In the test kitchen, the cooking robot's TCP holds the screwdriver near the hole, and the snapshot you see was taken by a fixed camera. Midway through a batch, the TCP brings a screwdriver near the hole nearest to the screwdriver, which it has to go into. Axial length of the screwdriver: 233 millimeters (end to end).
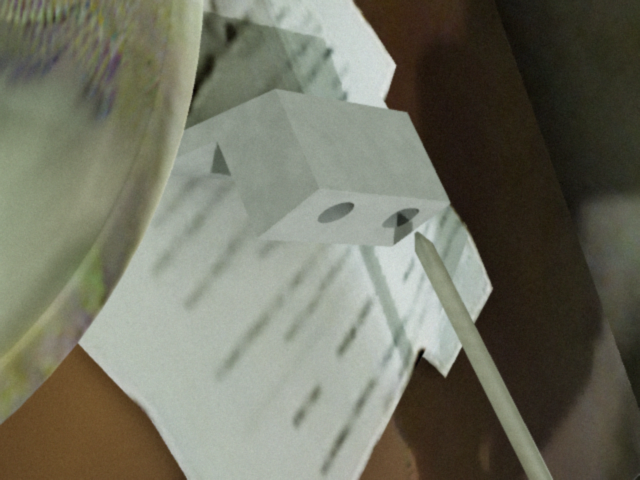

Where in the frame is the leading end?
(416, 232)
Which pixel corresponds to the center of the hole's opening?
(400, 218)
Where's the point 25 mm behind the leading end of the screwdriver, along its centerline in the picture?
(454, 307)
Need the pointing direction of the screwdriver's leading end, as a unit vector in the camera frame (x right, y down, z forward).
[-0.40, -0.84, 0.37]
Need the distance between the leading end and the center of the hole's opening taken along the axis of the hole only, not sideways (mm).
7
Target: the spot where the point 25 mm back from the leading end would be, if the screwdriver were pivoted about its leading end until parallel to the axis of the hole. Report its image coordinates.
(452, 308)
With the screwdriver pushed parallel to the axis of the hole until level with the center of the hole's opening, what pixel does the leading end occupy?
(406, 210)
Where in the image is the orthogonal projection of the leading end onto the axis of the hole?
(410, 239)
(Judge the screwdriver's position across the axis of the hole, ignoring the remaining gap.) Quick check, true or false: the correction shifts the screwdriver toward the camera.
False
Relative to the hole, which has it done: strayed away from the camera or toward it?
toward
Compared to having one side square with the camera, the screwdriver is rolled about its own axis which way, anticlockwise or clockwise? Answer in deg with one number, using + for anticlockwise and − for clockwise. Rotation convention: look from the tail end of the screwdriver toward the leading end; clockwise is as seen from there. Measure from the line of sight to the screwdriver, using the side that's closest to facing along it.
32
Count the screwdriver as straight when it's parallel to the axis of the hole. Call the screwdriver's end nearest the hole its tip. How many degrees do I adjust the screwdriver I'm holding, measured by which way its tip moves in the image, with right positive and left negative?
2°
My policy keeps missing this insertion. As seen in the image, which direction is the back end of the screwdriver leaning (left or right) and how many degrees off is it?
Right, 2 degrees
